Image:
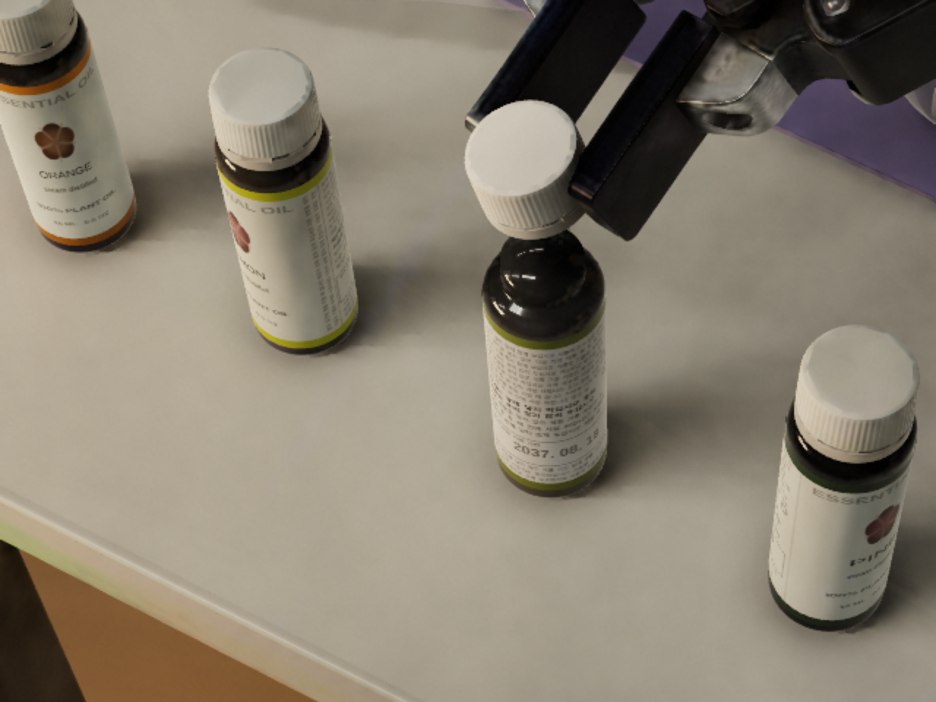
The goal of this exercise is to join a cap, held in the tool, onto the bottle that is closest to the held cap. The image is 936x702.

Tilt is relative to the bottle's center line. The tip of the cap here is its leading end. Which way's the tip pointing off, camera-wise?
Away from the camera.
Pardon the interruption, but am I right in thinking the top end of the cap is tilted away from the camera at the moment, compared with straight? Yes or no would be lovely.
No
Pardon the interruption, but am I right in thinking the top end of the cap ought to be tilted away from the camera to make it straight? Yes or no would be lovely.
Yes
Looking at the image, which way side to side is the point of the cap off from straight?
Right
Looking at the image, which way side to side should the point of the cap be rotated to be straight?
Left
